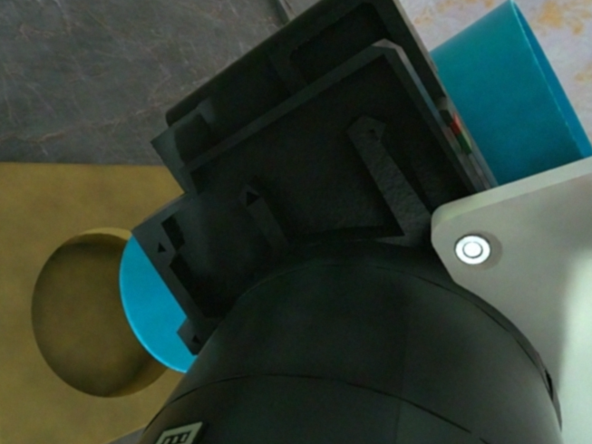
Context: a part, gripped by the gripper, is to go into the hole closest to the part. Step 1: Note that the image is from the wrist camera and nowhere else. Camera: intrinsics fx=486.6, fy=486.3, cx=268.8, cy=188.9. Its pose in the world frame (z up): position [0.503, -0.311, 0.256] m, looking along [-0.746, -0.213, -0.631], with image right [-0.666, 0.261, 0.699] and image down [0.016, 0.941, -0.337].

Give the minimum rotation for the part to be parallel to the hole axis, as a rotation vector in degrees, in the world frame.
[-2, 5, 0]
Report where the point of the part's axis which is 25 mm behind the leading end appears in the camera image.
[227, 273]
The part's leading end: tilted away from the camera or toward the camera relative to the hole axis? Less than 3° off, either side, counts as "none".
toward
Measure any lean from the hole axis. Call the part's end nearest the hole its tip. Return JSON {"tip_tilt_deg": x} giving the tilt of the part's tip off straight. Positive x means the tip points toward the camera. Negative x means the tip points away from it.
{"tip_tilt_deg": 5}
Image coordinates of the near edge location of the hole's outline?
[34, 336]
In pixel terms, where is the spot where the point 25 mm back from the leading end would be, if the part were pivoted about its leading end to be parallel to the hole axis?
[224, 276]
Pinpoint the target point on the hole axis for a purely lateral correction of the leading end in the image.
[151, 295]
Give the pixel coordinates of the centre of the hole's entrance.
[117, 307]
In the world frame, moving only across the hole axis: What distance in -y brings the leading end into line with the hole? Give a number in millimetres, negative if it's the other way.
0.4
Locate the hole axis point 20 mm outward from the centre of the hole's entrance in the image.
[140, 299]
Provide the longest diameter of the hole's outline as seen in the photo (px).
170 px
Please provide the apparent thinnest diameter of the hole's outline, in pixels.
154 px
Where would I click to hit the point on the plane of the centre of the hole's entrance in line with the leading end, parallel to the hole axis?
[156, 299]
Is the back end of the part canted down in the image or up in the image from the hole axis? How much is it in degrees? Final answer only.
up, 2°
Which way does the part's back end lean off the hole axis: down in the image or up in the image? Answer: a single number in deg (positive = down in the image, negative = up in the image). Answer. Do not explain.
-2
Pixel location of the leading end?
[190, 288]
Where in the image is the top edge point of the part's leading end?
[163, 212]
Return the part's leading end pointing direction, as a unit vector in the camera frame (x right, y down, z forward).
[-0.74, 0.37, 0.56]
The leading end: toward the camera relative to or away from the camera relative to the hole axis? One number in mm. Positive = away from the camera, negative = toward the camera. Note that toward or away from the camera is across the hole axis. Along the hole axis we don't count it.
21.3
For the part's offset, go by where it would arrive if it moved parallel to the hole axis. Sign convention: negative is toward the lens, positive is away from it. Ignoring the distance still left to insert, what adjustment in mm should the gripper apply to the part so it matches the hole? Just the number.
-21.3
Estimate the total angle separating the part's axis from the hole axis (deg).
5°
